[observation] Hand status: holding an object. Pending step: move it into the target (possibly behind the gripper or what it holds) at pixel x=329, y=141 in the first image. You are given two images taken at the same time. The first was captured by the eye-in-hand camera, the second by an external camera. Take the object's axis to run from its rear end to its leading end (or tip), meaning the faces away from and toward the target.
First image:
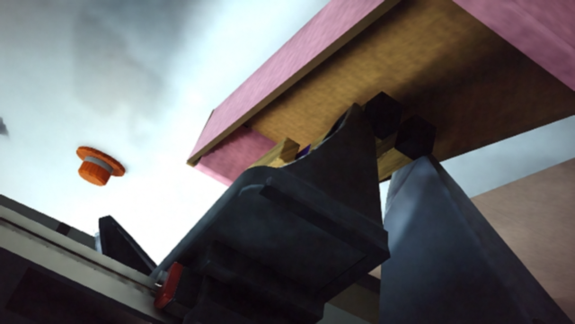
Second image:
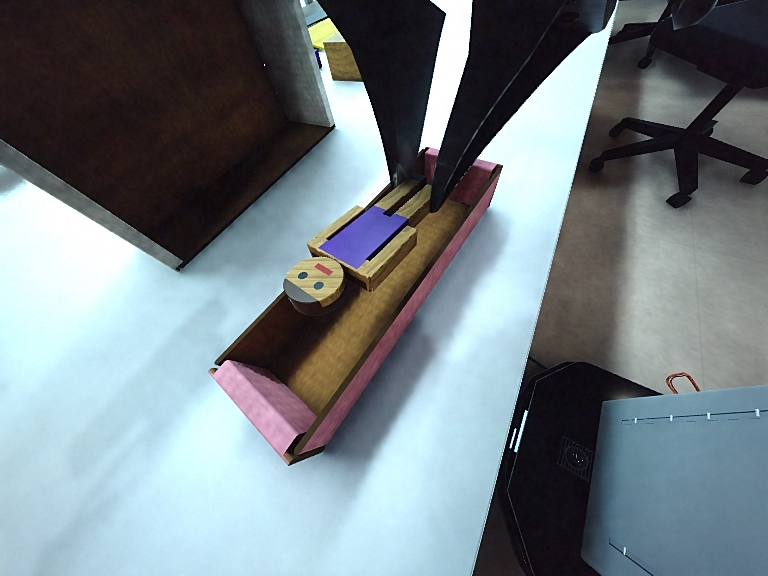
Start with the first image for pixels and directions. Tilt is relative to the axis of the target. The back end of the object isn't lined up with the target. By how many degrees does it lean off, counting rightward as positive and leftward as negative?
+3°

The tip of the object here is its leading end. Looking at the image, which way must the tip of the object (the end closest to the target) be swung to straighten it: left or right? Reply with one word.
right

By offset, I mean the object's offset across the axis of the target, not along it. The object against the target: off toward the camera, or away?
away

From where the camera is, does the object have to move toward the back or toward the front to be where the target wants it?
front

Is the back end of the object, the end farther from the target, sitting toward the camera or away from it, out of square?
Toward the camera
